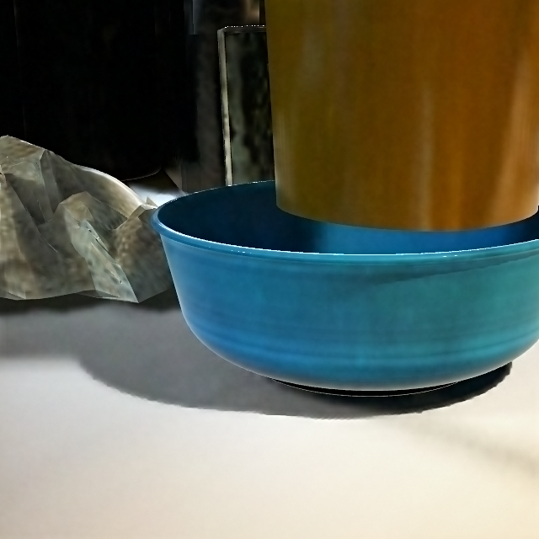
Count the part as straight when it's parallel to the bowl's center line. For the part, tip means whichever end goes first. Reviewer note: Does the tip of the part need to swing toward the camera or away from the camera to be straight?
The tip needs to swing 2° away from the camera.

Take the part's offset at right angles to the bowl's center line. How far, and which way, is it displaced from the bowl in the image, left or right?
10.6 mm right

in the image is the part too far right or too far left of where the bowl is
too far right

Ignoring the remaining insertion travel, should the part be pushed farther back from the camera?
Yes.

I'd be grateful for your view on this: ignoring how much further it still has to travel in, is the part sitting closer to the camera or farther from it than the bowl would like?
closer
